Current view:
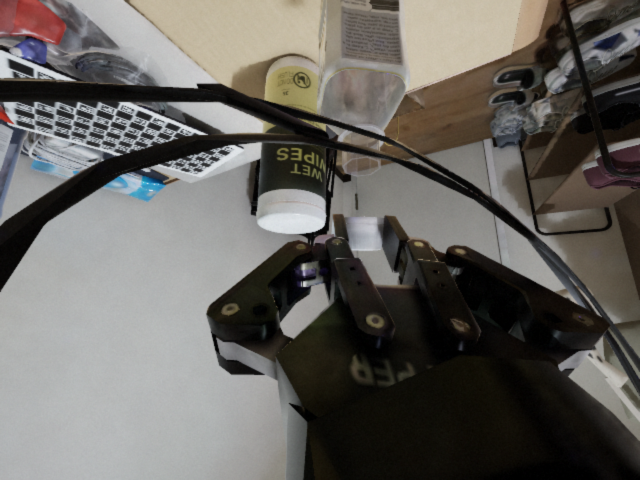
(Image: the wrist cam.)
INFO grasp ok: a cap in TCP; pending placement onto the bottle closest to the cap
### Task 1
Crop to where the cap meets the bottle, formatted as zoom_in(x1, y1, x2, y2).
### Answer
zoom_in(310, 140, 480, 310)
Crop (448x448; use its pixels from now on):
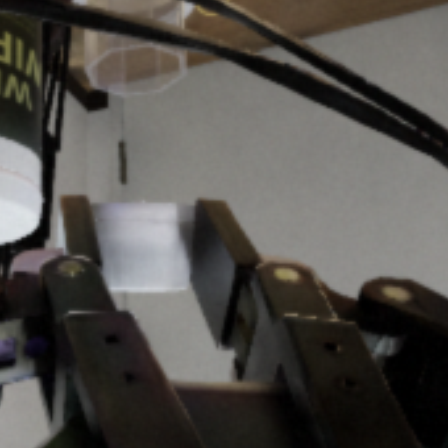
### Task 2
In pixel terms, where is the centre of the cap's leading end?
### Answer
[133, 207]
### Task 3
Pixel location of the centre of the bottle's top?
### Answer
[136, 71]
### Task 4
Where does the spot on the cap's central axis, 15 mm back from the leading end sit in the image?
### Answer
[132, 263]
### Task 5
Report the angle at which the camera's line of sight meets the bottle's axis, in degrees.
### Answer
61°
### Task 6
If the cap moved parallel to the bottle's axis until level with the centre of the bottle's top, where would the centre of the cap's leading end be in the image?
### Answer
[130, 96]
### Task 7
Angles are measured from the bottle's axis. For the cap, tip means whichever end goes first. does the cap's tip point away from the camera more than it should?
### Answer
no
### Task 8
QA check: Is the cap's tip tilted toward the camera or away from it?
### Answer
The tip is tilted 14° toward the camera.
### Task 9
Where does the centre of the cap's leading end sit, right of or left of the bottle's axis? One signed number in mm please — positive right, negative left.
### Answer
-1.7
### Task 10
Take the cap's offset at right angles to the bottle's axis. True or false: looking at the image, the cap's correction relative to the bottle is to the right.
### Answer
True
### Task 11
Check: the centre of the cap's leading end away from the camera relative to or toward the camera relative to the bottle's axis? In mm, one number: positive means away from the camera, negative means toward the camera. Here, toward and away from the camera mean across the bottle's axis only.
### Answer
13.3
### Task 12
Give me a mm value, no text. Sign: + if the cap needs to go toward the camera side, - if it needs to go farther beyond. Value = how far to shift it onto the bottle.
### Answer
13.3
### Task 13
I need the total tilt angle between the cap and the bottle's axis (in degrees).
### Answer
14°
